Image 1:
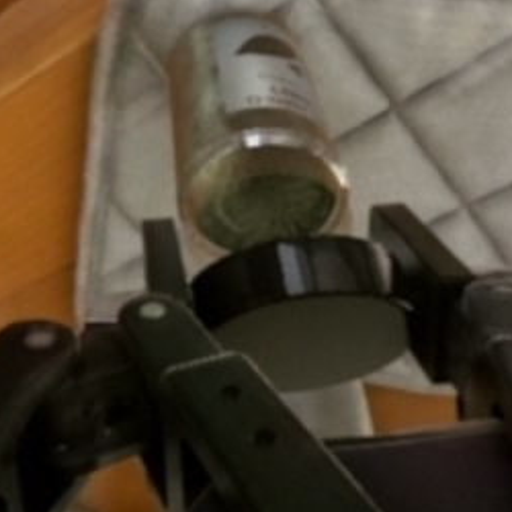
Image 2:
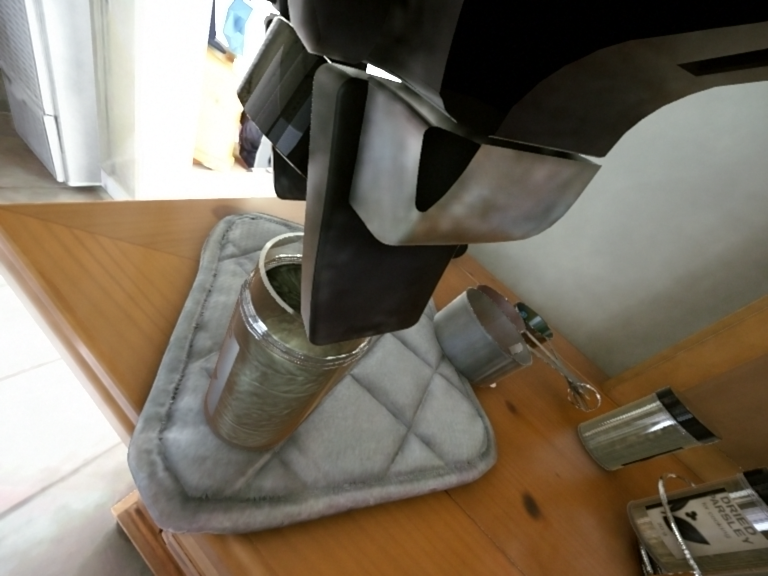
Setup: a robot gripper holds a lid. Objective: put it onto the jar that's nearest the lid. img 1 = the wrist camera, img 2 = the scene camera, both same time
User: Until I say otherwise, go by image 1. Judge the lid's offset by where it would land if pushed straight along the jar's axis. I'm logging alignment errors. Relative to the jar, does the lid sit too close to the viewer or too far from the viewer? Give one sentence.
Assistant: It sits too close to the viewer.

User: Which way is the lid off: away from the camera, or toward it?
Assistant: toward

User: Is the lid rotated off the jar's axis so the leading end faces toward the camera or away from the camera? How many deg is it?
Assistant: toward, 15.1 deg

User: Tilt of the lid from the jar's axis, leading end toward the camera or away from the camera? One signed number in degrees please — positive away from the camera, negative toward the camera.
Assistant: -15.1

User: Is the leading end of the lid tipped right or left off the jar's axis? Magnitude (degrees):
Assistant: left, 0.5 deg
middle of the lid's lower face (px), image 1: (289, 294)
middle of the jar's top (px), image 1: (268, 235)
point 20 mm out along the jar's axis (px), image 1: (281, 296)
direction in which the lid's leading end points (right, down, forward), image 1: [-0.05, -0.77, 0.63]
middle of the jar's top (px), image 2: (331, 277)
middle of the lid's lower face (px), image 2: (344, 179)
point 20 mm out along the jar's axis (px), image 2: (363, 224)
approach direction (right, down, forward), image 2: [-0.52, 0.66, 0.55]
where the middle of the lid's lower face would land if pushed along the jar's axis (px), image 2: (298, 273)
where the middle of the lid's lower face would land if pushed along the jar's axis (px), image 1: (269, 203)

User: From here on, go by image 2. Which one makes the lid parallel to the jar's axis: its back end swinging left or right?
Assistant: left

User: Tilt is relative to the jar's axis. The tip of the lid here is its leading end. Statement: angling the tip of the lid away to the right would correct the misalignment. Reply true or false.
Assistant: true

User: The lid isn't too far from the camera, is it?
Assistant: No, it isn't.
